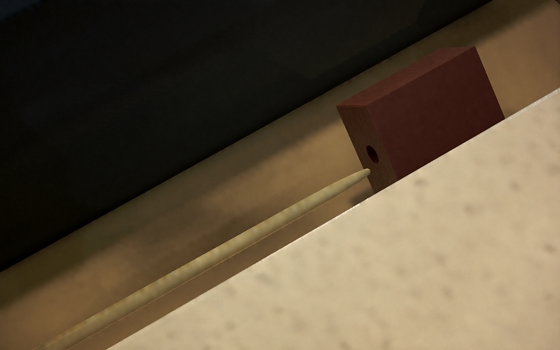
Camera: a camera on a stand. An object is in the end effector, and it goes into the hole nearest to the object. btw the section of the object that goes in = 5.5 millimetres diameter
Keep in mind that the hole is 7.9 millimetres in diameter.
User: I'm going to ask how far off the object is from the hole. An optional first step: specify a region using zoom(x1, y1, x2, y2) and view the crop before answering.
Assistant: zoom(310, 110, 420, 220)
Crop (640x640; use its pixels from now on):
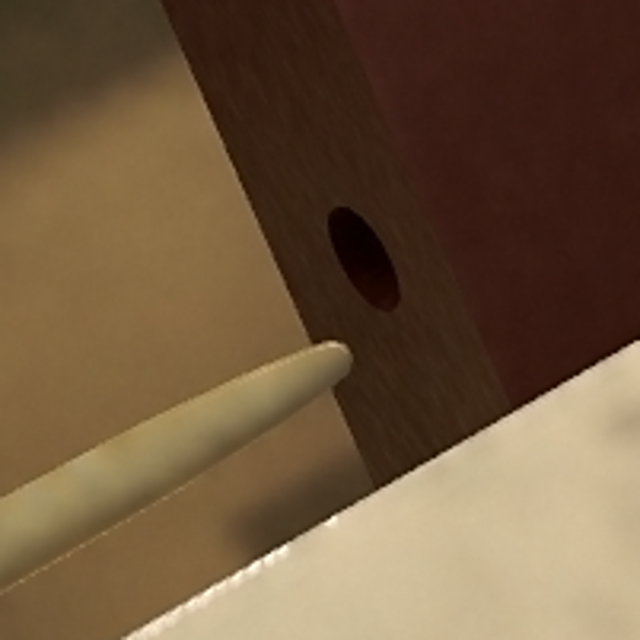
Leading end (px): (346, 352)
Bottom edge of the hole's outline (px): (393, 311)
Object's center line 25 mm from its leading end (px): (38, 525)
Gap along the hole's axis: 4.5 mm
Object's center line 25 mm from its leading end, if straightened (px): (40, 527)
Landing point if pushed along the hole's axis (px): (400, 322)
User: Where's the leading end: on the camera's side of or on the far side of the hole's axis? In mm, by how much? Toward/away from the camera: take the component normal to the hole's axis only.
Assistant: 0.0 mm
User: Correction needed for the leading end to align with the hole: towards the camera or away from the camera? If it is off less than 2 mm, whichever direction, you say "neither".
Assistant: neither
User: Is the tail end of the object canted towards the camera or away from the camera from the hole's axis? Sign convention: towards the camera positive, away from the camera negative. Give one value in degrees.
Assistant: 0
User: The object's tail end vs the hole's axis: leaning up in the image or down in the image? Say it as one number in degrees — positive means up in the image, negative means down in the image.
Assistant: 0
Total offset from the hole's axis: 4.8 mm
